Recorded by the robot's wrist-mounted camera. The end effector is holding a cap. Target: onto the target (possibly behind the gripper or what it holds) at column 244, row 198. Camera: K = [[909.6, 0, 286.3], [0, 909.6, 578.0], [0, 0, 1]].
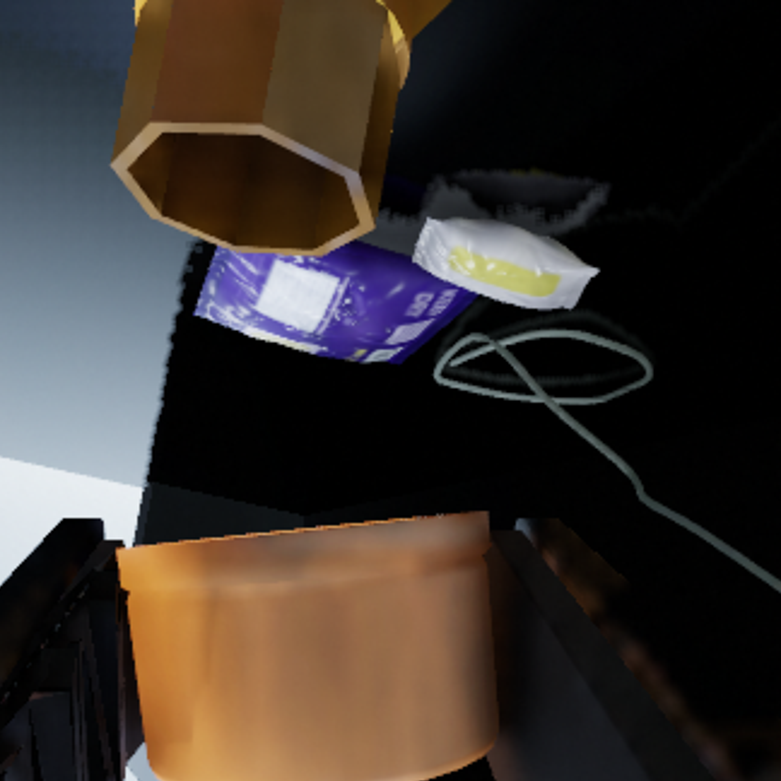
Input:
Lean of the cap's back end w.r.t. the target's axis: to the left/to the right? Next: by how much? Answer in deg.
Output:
right, 16 degrees

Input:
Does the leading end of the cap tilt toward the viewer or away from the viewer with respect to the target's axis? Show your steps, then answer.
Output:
If it were straight, the cap would be seen about 83° from end-on
It's seen about 90° from end-on
Its back end leans 90 - 83 = 7° away from the viewer, so its leading end points toward the viewer
Answer: toward

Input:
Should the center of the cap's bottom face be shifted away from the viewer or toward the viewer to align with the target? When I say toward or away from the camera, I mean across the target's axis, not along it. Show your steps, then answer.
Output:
Leading end at (300, 529), target at (244, 198)
Gap along the axis ≈ 31.4 mm
Pushed straight on, it lands at (363, 175)
Its miss has a component of 46.1 px toward the viewer
Scale that way ≈ 5.35 px/mm
Offset = 46.1 / 5.35 = 8.6 mm
Answer: away

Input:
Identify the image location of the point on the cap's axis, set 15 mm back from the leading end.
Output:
(318, 704)

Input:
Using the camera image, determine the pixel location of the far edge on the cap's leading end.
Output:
(286, 530)

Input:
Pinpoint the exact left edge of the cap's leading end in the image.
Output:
(116, 549)

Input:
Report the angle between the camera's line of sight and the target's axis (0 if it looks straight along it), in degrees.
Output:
65 degrees

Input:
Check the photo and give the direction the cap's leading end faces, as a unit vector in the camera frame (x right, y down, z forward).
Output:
[-0.10, -0.99, -0.06]

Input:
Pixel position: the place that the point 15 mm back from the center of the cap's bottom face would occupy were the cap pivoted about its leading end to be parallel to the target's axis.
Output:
(269, 705)
